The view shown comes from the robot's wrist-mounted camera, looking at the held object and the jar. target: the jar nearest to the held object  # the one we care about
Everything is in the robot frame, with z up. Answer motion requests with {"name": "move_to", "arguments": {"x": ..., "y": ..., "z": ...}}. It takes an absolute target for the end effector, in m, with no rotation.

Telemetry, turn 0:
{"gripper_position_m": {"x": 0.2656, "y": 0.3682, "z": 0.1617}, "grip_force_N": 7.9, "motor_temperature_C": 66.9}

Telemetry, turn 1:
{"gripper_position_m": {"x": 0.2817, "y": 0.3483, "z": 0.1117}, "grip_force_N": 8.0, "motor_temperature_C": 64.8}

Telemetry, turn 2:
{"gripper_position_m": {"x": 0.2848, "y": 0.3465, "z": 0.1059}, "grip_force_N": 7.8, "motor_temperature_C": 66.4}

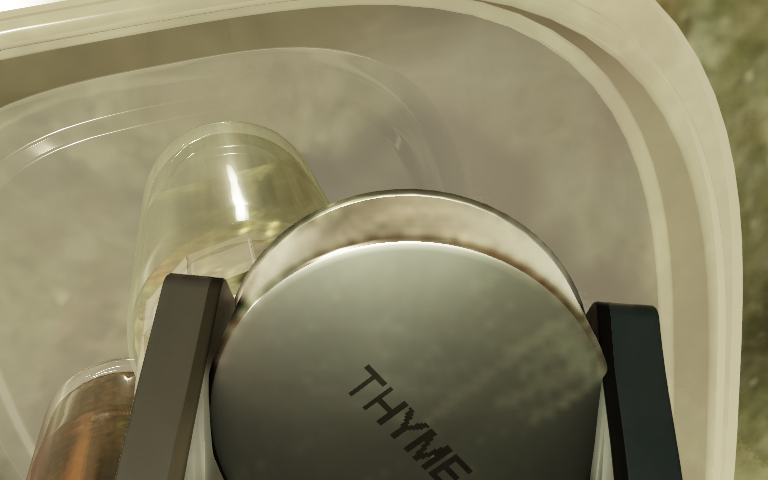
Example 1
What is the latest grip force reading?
7.8 N
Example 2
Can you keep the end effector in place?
{"name": "move_to", "arguments": {"x": 0.2848, "y": 0.3465, "z": 0.1059}}
